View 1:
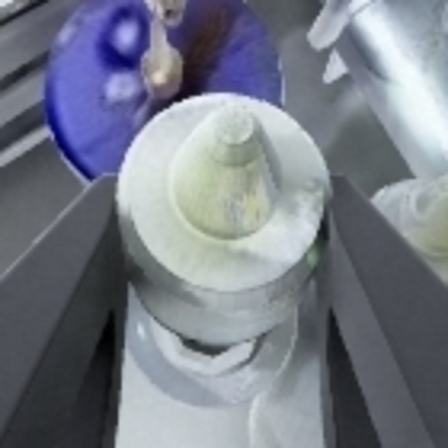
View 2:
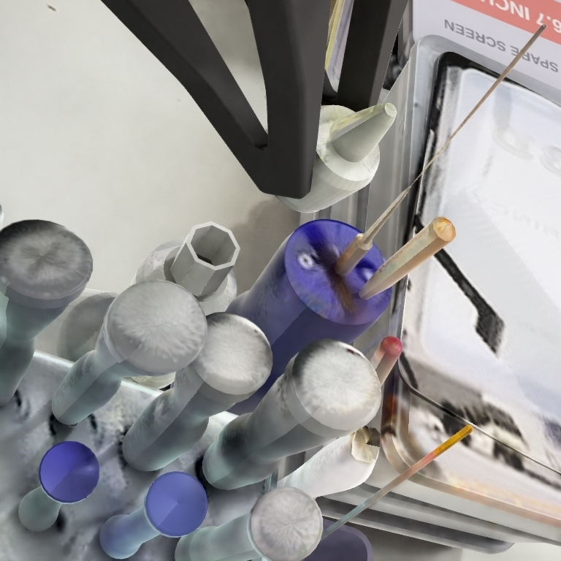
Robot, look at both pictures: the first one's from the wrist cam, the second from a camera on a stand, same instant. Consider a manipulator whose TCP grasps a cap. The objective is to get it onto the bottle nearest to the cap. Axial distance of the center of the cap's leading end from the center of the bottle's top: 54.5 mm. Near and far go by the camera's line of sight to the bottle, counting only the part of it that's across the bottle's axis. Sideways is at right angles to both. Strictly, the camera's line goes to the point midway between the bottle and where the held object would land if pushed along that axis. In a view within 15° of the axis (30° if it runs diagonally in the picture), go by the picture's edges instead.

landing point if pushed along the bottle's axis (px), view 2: (231, 271)
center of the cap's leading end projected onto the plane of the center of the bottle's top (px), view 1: (222, 255)
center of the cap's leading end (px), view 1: (218, 248)
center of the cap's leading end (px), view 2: (299, 173)
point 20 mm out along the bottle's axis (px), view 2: (234, 211)
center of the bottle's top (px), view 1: (209, 318)
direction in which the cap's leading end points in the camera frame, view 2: [-0.53, 0.26, 0.81]

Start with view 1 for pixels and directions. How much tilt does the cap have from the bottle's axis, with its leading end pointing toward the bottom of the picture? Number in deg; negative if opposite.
15
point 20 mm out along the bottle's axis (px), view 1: (206, 324)
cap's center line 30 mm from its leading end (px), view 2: (369, 127)
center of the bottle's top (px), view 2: (213, 245)
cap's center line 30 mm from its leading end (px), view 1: (223, 156)

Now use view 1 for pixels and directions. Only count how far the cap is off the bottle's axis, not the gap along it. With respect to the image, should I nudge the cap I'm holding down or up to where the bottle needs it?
down

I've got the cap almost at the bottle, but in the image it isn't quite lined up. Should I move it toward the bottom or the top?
bottom
